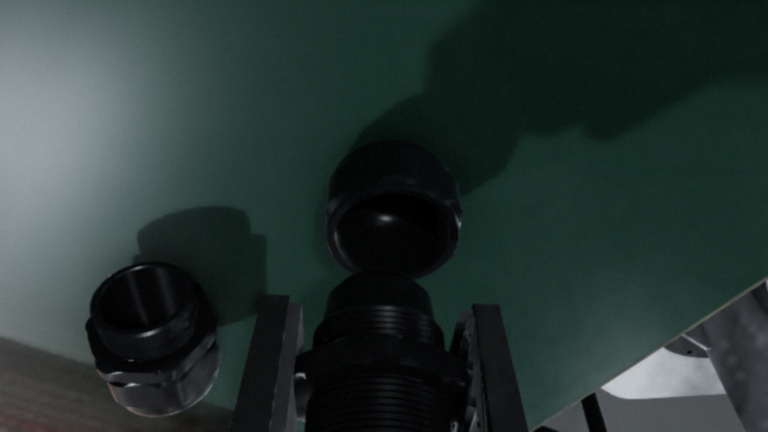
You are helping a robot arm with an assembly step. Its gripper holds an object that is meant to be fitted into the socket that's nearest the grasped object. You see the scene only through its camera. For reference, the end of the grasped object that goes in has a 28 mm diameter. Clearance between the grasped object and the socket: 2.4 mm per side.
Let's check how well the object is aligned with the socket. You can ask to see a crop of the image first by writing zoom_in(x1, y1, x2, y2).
zoom_in(270, 112, 590, 432)
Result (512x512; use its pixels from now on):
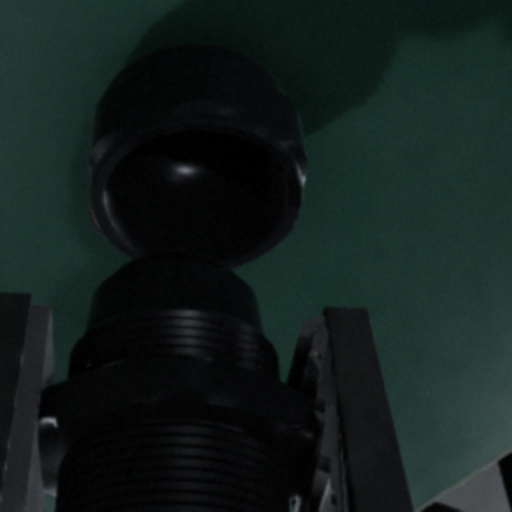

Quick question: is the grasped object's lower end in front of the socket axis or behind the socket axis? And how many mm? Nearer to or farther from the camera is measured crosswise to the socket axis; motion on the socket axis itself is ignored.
1.5 mm behind

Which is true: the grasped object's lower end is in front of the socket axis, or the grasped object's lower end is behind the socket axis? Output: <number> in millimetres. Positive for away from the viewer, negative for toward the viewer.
1.5

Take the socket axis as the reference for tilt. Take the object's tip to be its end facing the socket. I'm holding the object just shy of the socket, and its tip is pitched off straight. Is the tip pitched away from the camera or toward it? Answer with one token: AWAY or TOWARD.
TOWARD

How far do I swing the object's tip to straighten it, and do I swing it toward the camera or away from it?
7°, away from the camera

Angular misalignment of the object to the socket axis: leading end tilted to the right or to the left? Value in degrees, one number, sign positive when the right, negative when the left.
1

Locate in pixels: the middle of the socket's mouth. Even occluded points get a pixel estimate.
(196, 203)

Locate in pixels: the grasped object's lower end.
(174, 285)

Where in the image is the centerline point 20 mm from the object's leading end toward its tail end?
(173, 395)

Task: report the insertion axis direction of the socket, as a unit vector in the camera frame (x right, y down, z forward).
[-0.01, -0.67, 0.74]

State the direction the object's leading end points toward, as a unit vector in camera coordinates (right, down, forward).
[0.00, -0.75, 0.66]

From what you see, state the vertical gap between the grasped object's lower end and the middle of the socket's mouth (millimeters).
17.9

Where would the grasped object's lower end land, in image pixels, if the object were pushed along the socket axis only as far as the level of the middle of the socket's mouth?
(174, 209)

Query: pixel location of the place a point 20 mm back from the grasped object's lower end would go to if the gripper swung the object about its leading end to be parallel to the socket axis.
(175, 387)
